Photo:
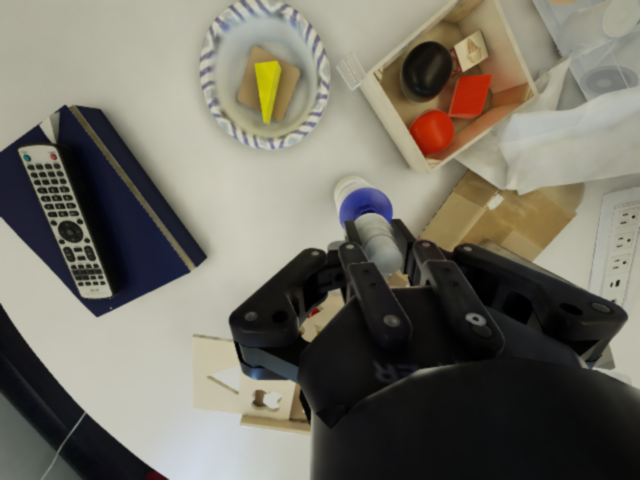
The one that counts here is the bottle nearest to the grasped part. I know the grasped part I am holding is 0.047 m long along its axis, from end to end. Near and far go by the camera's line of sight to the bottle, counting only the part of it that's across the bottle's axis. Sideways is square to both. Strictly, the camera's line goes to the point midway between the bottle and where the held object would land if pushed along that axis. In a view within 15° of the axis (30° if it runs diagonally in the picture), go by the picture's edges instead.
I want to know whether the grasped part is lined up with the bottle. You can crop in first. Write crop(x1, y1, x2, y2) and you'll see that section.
crop(310, 170, 410, 270)
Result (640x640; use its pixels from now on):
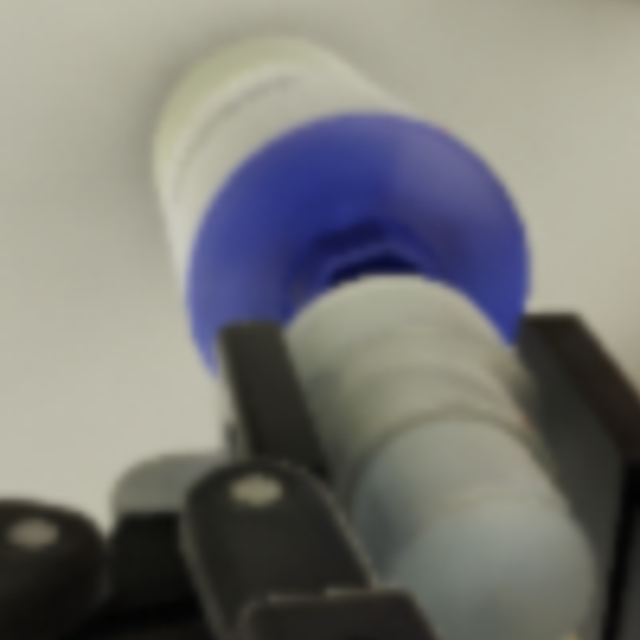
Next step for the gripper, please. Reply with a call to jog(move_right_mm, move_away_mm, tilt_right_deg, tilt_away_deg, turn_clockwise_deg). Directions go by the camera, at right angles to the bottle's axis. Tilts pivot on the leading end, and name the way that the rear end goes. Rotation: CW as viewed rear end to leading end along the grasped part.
jog(4.1, 6.1, 0, -1, 0)
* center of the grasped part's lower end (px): (383, 394)
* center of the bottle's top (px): (379, 320)
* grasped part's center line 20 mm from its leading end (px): (420, 461)
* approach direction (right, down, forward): [0.01, -0.35, 0.94]
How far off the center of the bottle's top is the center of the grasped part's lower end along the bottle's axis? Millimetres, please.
Unclear at this size: about 35 to 57 mm. A closer look would settle it.
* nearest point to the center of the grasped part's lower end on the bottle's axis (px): (441, 419)
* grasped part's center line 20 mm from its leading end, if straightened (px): (419, 458)
